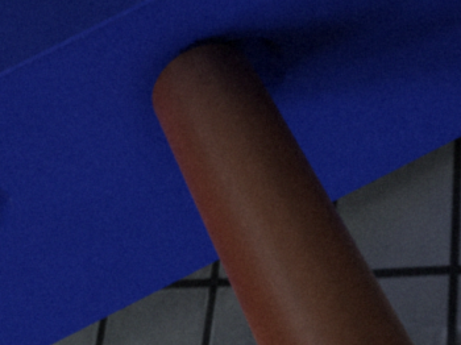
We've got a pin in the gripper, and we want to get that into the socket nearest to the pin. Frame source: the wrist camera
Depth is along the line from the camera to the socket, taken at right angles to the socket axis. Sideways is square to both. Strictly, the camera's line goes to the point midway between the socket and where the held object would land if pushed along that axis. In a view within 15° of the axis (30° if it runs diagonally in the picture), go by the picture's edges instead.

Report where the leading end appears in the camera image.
(202, 86)
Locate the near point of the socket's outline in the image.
(215, 47)
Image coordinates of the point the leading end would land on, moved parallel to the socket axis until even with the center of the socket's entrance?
(197, 77)
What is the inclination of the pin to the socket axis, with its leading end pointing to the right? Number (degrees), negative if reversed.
1
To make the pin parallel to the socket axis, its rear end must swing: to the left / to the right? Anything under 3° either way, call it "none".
none
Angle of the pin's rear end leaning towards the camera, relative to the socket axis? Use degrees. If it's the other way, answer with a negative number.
7
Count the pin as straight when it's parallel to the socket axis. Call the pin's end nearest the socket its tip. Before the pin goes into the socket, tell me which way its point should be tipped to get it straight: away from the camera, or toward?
Toward
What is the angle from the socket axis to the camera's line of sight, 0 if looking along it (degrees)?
49
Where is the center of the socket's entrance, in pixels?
(234, 81)
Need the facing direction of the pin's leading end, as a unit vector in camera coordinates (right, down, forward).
[-0.28, -0.58, 0.77]
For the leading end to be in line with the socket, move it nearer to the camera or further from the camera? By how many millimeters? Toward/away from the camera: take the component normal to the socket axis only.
8 mm further
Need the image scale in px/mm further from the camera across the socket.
2.7
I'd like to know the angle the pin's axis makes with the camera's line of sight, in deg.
42
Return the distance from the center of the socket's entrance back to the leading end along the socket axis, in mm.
3
